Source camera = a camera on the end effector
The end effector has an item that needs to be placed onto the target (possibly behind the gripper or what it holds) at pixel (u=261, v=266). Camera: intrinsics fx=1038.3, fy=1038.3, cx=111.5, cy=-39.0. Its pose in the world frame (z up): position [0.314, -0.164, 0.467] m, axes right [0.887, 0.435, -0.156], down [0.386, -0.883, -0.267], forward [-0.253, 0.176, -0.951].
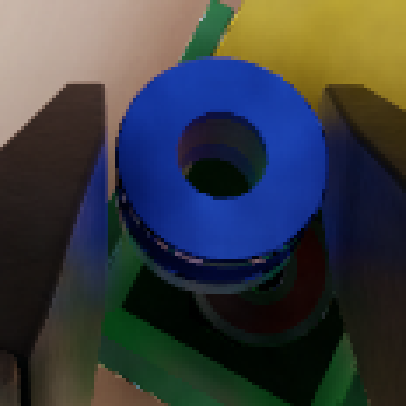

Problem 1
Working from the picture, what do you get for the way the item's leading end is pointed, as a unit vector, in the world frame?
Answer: [-0.02, -0.27, -0.96]

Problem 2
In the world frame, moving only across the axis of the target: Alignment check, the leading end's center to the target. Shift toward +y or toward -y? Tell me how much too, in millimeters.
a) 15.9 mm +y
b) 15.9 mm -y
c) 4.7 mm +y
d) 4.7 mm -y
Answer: d

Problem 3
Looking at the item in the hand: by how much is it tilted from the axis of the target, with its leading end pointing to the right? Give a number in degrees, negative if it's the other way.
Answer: -8

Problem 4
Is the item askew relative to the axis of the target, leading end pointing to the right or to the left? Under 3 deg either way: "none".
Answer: Left

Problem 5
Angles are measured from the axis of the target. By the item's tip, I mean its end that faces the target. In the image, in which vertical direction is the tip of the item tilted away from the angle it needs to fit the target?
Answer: Down

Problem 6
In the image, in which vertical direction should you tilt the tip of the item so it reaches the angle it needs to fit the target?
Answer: Up

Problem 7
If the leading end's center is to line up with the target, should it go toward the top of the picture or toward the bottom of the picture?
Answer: Down

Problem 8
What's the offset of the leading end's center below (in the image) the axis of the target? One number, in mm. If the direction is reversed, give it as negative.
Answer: -7.4

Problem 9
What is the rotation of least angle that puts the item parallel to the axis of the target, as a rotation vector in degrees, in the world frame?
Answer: [16, -1, 0]

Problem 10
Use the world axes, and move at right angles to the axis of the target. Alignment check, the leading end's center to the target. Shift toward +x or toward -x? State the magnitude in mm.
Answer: 7.2 mm +x
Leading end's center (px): (212, 197)
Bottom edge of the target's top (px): (264, 347)
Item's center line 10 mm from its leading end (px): (219, 167)
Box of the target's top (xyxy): [185, 189, 338, 346]
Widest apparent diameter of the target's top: 160 px
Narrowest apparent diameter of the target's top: 150 px
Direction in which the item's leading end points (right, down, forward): [0.02, 0.49, 0.87]
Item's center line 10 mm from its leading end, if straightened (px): (205, 191)
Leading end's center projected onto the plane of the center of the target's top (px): (225, 207)
